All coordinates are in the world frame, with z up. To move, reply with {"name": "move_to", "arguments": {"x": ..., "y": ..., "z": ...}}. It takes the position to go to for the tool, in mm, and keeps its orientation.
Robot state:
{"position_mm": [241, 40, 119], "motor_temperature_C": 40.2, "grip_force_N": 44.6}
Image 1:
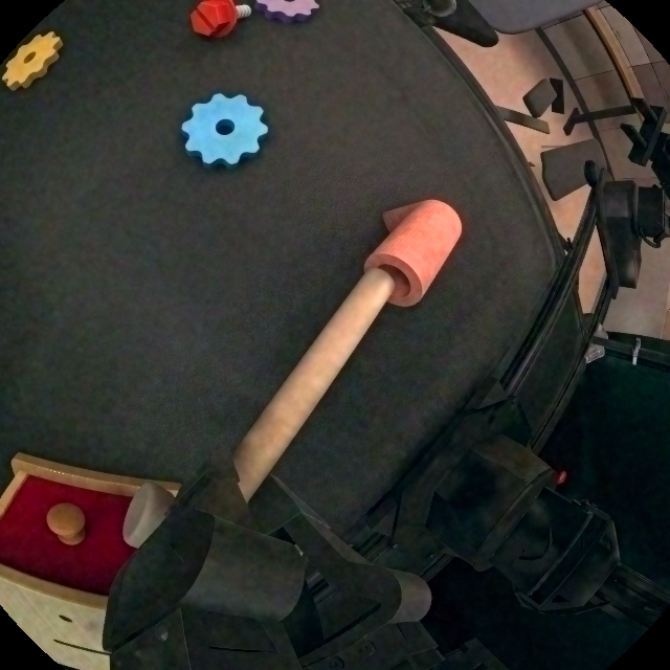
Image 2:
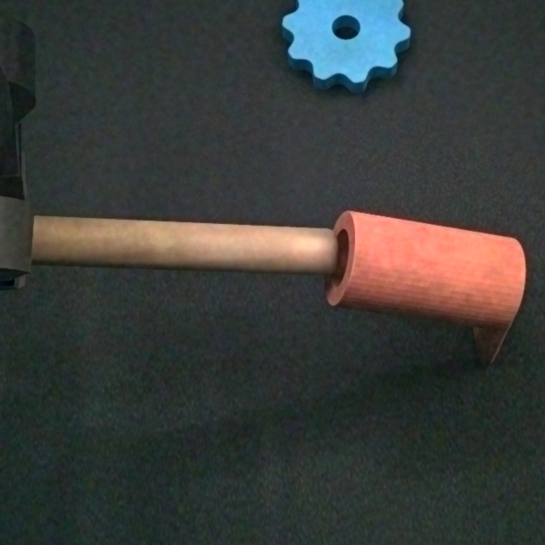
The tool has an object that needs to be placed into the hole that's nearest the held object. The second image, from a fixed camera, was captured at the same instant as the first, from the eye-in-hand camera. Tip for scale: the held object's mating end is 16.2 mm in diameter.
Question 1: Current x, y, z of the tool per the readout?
[241, 40, 119]
